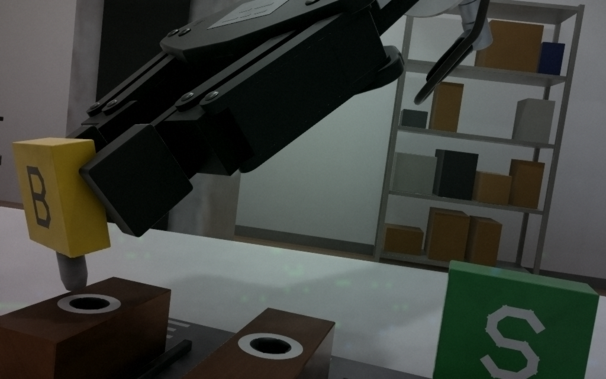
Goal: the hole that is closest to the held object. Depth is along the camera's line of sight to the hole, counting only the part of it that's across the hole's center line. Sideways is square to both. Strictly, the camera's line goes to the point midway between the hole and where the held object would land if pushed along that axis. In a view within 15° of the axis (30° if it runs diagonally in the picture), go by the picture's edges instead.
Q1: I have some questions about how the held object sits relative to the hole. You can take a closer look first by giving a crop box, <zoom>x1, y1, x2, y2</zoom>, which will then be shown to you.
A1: <zoom>20, 180, 190, 350</zoom>
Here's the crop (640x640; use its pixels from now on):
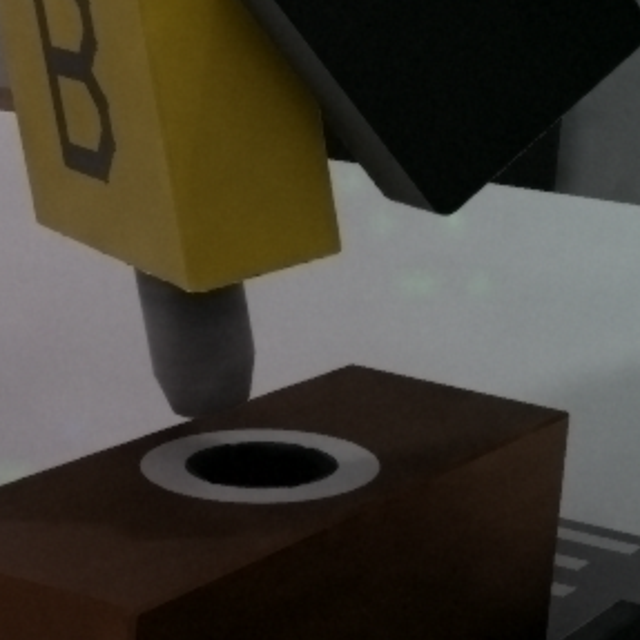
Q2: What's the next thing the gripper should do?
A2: Tilt the held object's rear end 13° right, pivoting on its leading end. Move the held object 3 mm right and 2 mm closer to the camera. Then push it straight in.
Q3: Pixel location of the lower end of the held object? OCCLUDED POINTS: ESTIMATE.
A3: [212, 406]
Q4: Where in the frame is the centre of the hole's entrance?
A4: [262, 464]
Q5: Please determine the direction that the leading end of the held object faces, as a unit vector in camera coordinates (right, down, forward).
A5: [0.09, 0.98, 0.20]
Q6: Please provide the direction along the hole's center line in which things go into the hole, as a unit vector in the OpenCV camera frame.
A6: [-0.13, 0.99, 0.10]
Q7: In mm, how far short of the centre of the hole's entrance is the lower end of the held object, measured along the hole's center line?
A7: 3 mm
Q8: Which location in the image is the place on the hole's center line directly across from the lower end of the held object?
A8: [266, 418]
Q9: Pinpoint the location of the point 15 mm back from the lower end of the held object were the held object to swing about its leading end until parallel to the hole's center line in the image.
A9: [233, 172]
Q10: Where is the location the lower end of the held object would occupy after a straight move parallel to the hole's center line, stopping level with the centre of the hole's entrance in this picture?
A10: [208, 452]
